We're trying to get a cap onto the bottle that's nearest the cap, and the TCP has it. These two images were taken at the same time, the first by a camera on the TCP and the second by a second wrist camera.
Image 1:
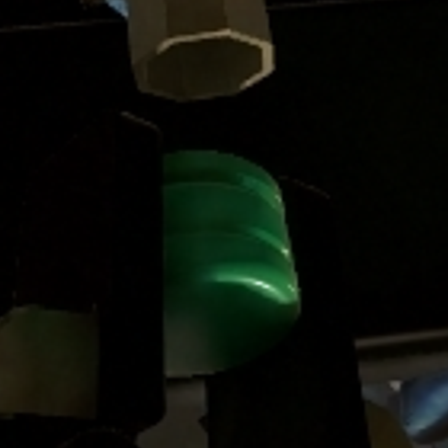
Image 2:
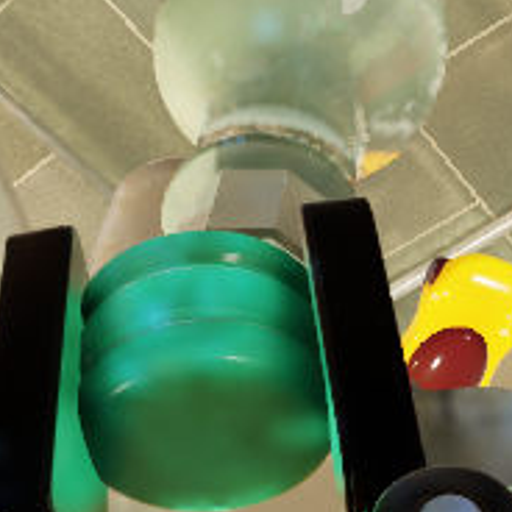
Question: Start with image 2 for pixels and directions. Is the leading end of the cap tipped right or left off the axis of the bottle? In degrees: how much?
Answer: Left, 12 deg
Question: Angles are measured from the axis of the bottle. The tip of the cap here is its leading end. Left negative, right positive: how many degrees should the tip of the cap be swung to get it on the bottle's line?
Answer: 12°
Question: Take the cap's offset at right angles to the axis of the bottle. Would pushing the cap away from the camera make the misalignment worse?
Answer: No
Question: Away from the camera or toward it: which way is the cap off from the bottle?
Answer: toward
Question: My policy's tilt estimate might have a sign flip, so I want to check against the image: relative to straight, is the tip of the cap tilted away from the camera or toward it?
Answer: The tip is tilted toward the camera.
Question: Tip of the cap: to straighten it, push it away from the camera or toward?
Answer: Away
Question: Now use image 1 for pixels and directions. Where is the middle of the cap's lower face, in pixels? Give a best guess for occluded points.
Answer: [186, 208]
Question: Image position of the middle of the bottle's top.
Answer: [203, 67]
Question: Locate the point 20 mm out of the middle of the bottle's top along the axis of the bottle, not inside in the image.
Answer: [223, 210]
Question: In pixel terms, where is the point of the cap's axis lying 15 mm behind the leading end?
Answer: [197, 315]
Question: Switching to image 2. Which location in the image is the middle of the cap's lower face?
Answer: [201, 317]
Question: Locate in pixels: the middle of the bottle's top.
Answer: [248, 295]
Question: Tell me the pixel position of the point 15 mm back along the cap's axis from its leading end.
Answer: [206, 432]
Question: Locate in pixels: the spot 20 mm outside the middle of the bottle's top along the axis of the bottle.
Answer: [225, 408]
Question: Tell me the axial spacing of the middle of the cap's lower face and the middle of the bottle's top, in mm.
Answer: 16.2 mm
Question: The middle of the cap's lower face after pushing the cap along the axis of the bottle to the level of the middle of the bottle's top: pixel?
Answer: [223, 230]
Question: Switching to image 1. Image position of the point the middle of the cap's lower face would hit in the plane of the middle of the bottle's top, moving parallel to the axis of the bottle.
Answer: [173, 98]
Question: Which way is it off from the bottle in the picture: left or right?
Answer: Left
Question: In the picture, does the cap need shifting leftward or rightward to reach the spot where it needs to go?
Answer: It needs shifting rightward.
